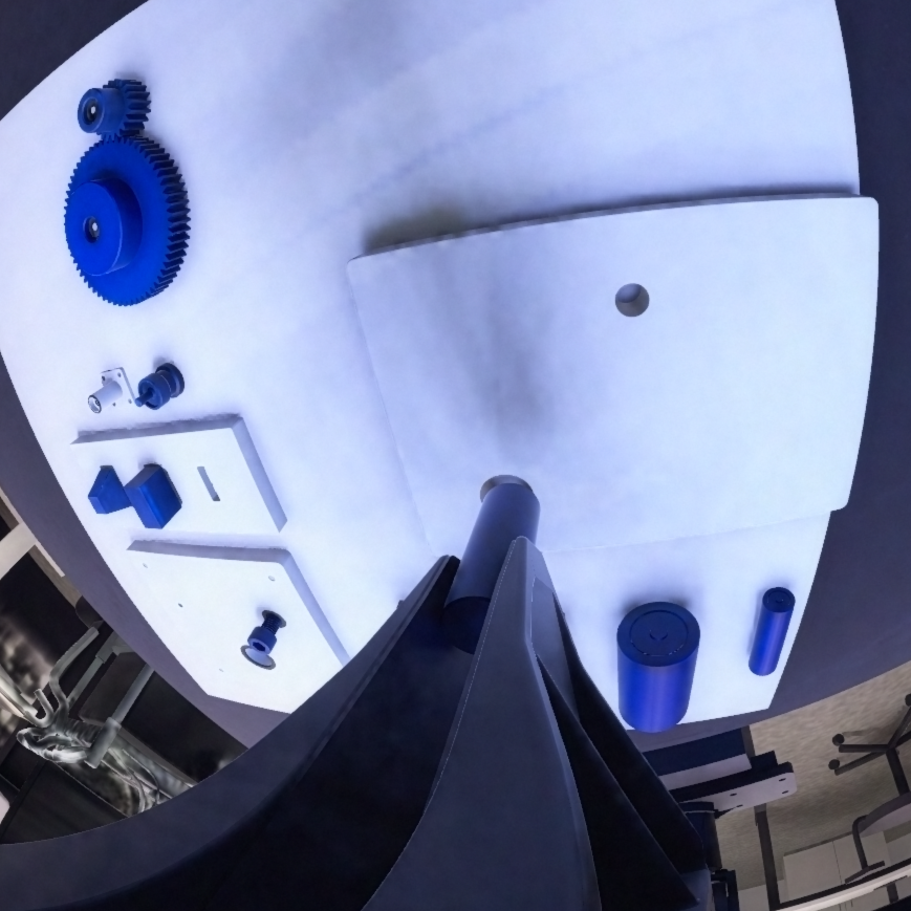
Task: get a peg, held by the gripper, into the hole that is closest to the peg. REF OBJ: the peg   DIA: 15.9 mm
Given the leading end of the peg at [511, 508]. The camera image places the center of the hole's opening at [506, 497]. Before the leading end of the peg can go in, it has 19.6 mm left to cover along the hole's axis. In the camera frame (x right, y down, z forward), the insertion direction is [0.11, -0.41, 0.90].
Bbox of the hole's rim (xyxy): [480, 475, 533, 517]
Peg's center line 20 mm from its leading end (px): [501, 547]
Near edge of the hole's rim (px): [509, 475]
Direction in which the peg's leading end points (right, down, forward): [0.14, -0.25, 0.96]
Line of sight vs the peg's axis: 29.5°
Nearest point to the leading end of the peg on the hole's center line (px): [500, 537]
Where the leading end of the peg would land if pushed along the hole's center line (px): [517, 468]
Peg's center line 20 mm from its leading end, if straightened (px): [504, 558]
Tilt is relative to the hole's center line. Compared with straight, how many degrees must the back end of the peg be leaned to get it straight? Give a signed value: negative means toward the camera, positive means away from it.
+9.4°
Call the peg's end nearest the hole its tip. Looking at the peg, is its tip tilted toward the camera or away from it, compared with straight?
away
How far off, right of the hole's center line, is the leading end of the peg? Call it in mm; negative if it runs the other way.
1.9
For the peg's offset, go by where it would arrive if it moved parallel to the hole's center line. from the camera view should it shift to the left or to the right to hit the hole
to the left
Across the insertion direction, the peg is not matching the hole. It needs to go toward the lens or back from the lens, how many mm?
Back from the lens, 11.5 mm.
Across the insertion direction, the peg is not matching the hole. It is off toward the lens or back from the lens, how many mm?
Toward the lens, 11.5 mm.
